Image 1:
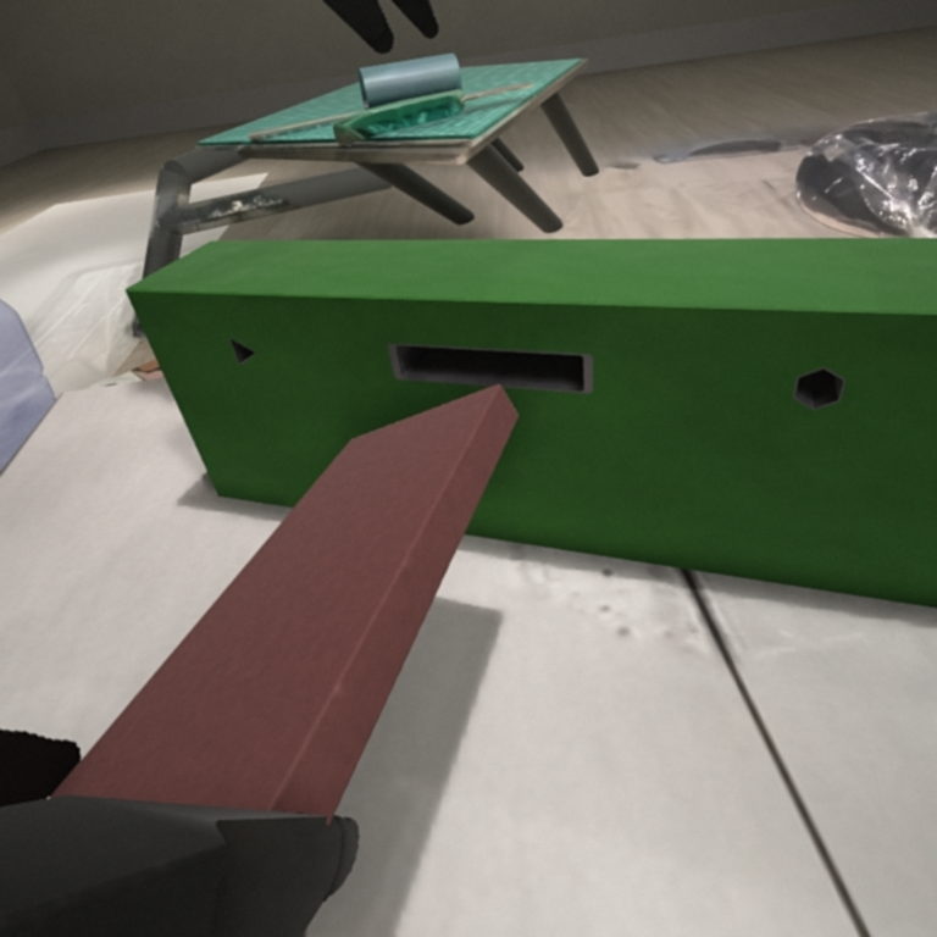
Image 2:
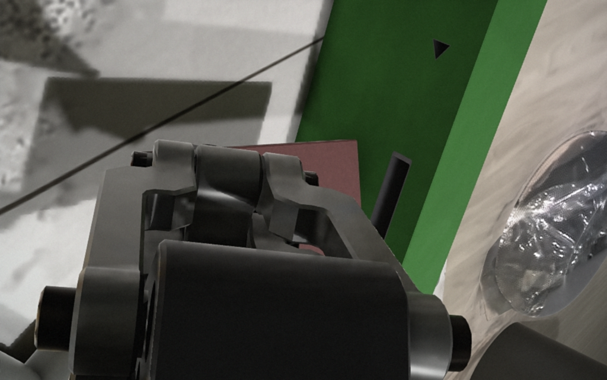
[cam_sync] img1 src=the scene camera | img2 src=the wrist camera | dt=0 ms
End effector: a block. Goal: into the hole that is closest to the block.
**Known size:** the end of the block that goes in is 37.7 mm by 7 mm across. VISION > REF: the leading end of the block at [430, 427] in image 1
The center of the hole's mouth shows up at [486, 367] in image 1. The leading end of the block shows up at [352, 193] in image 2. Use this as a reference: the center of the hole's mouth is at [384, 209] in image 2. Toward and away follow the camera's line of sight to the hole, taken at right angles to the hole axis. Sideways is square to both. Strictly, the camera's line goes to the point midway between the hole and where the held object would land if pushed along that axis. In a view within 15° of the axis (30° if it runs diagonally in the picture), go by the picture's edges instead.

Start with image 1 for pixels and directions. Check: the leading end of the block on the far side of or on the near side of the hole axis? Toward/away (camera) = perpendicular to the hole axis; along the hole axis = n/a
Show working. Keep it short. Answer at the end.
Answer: Image 1: leading end at [430, 427], hole at [486, 367]
Image 2: leading end at [352, 193], hole at [384, 209]
Let g be the gap along the axis, d the offset away from image 1's camera, and s the offset to the right in image 1
s ≈ -2.8 mm
In image 1 it looks 14.8 mm out along the axis: 0.57 g + 0.82 d + 0.02 s = 14.8
In image 2 it looks -7.6 mm across the axis (down is positive): -0.96 d + 0.29 s = -7.6
Solving: g = 15.9 mm, d = 7.1 mm
Final answer: Far side

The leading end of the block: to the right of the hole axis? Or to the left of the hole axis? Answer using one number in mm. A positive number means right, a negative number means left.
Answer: -2.8

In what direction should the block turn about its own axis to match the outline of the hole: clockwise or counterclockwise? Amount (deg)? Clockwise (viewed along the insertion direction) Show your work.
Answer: Across its leading end, its midline runs from [420, 412] to [439, 441]
Matched to the hole, that would run from [427, 411] to [432, 442]
So it's rolled about 25° counterclockwise
Final answer: 25° clockwise

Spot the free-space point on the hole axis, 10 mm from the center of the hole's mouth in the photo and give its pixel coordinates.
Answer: [469, 394]

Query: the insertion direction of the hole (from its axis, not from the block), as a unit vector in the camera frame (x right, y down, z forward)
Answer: [0.33, -0.60, 0.73]

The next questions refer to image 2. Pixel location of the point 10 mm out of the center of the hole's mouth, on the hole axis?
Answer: [367, 213]

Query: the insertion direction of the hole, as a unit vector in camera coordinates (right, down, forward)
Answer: [0.66, -0.12, 0.74]

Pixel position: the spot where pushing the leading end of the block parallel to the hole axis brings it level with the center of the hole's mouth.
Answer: [380, 187]

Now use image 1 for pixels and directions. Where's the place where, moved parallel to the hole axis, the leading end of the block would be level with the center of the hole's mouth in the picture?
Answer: [458, 384]
